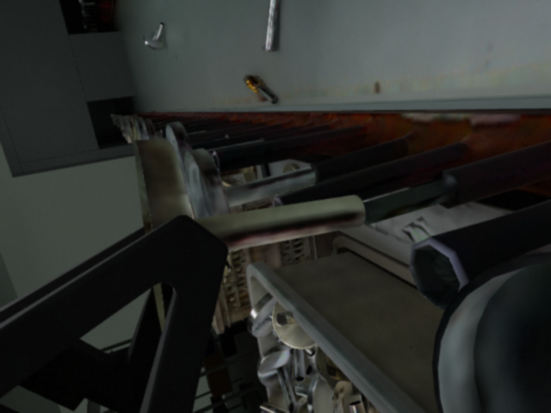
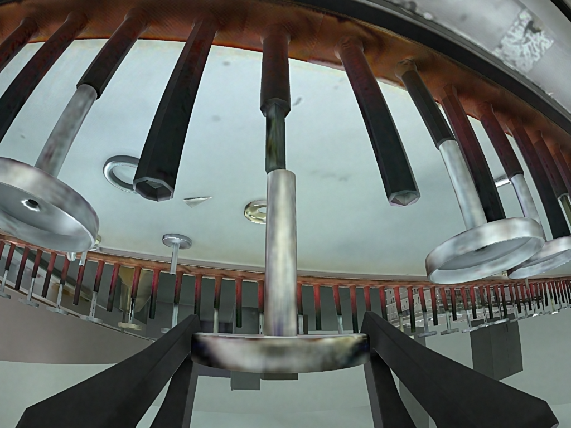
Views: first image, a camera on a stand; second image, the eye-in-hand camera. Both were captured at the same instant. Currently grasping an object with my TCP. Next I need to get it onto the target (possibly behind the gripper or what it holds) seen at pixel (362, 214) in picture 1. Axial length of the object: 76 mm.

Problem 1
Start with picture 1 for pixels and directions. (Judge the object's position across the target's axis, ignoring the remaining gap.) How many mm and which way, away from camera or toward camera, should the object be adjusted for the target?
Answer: 2 mm toward the camera.
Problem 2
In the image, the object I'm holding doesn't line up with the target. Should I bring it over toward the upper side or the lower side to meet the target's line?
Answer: lower
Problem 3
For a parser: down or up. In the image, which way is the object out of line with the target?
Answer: up
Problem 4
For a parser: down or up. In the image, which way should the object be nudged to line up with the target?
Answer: down
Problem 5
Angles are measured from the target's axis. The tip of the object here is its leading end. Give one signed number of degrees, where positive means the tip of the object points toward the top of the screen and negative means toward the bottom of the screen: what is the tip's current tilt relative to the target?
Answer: -6
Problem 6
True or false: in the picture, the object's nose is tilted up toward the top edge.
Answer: False
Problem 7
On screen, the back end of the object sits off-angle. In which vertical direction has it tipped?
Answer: Up
